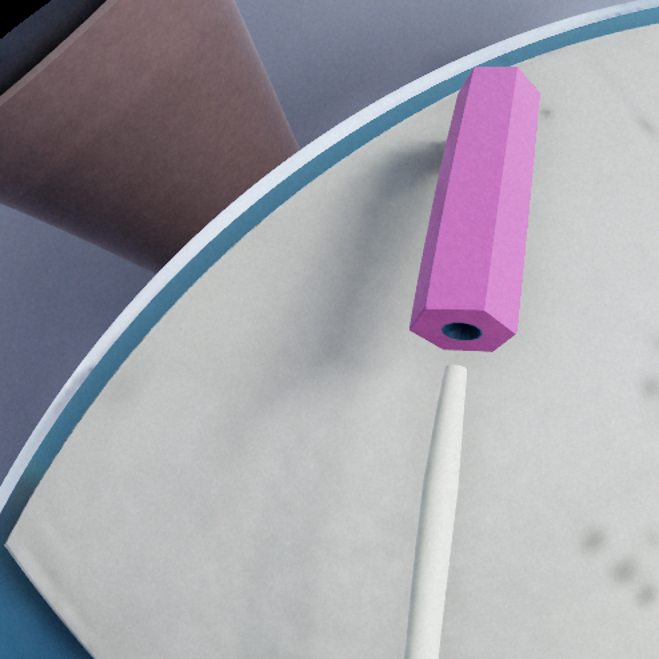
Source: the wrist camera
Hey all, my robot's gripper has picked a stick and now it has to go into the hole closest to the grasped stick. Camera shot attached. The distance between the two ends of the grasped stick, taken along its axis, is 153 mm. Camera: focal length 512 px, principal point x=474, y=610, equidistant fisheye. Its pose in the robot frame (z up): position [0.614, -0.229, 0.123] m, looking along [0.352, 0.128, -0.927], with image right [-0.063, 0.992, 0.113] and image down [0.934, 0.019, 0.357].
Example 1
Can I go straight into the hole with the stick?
Yes. It's lined up and straight, so push it straight in.

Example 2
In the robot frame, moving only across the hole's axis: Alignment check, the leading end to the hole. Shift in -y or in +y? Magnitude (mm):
+y, 0.1 mm

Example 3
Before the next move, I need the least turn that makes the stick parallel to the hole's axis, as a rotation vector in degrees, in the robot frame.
[0, -2, 0]

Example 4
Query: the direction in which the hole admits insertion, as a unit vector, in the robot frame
[-0.96, 0.08, -0.28]
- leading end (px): x=456, y=366
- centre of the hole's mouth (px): x=461, y=331
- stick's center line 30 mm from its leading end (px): x=430, y=572
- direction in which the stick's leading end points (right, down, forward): [0.12, -0.99, -0.10]
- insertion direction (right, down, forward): [0.11, -0.99, -0.07]
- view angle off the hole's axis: 63°
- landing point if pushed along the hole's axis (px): x=460, y=332
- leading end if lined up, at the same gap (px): x=457, y=365
